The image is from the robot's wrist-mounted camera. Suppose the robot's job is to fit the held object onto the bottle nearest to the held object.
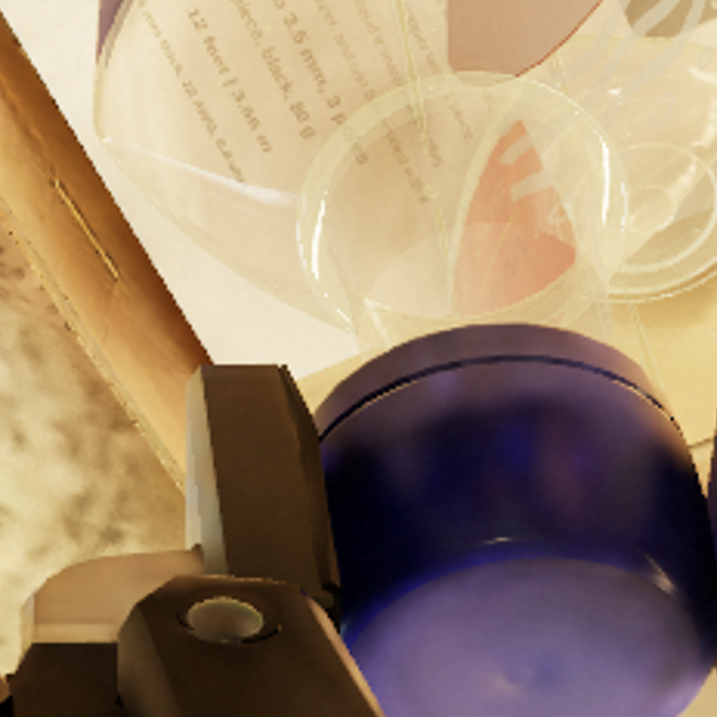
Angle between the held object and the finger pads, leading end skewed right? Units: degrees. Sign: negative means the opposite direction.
-1
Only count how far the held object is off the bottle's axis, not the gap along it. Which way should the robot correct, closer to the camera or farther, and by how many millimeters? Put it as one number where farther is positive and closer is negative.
+7.3 mm
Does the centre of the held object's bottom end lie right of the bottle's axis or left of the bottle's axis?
Left
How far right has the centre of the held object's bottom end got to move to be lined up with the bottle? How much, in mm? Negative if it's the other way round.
+1.9
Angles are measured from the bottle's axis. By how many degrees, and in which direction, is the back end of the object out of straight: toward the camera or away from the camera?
9°, away from the camera
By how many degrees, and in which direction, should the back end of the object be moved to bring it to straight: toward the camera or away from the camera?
9°, toward the camera
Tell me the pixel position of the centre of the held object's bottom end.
(483, 455)
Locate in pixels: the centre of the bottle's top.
(483, 332)
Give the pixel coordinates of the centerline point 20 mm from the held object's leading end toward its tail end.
(517, 655)
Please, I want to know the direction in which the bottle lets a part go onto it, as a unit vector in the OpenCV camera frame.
[0.02, -0.58, 0.81]
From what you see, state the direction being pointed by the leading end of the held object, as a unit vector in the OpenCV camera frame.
[0.00, -0.70, 0.71]
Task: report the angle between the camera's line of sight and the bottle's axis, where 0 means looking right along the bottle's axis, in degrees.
35°
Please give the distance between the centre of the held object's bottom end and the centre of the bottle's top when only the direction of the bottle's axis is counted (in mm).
27.1 mm
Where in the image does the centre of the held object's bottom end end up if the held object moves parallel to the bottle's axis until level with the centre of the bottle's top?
(448, 269)
